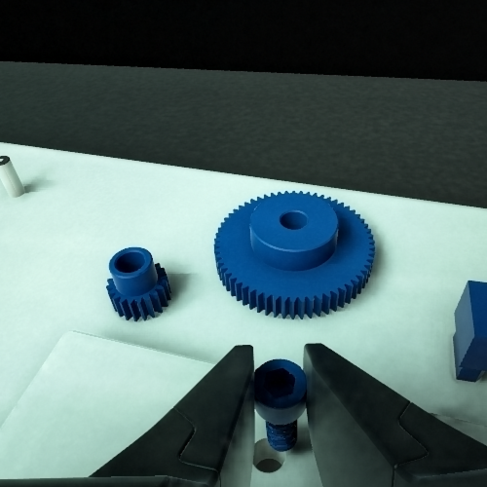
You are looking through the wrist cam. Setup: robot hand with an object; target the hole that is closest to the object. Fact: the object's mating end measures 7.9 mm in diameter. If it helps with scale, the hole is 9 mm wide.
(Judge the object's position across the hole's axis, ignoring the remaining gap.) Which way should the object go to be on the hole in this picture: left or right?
left
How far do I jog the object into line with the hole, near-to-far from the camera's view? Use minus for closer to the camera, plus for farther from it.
-3.1 mm
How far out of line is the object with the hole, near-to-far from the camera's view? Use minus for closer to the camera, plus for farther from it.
+3.1 mm
